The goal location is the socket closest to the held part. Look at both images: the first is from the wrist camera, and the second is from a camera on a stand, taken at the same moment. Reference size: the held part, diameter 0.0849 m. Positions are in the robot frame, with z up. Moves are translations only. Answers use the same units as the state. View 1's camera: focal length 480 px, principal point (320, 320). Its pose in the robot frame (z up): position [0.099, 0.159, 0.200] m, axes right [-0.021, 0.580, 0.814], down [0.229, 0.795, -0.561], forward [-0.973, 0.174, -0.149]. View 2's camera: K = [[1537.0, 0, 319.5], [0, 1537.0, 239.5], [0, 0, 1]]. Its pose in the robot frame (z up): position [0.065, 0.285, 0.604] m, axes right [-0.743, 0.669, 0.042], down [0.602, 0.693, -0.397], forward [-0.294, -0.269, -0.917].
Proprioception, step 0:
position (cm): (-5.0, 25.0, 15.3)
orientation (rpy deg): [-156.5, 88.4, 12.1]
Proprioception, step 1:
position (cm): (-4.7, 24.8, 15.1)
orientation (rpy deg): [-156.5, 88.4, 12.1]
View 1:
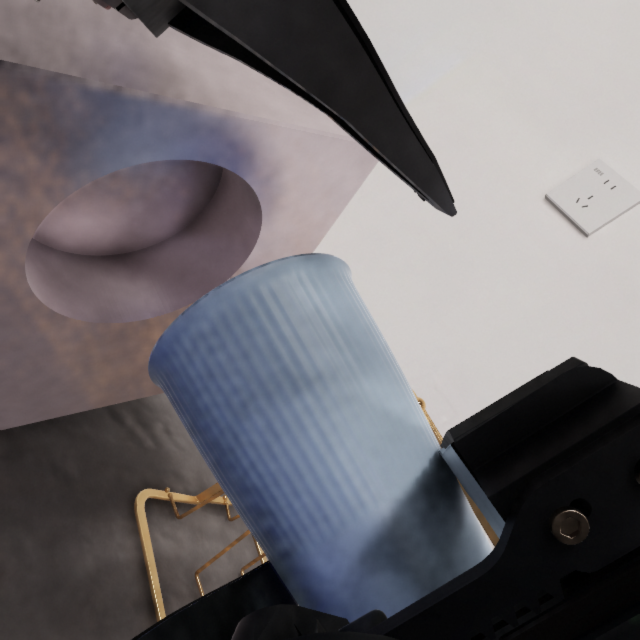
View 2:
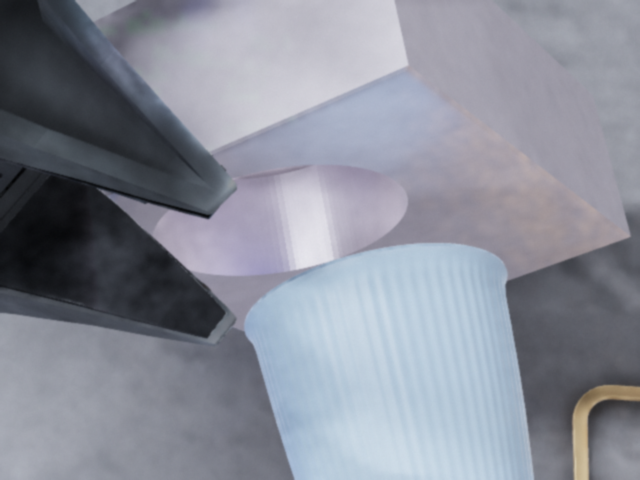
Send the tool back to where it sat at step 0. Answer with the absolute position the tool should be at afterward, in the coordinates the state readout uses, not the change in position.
(-5.0, 25.0, 15.3)

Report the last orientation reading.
[-156.5, 88.4, 12.1]

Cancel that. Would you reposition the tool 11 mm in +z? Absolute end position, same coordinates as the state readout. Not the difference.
(-4.7, 24.8, 16.2)
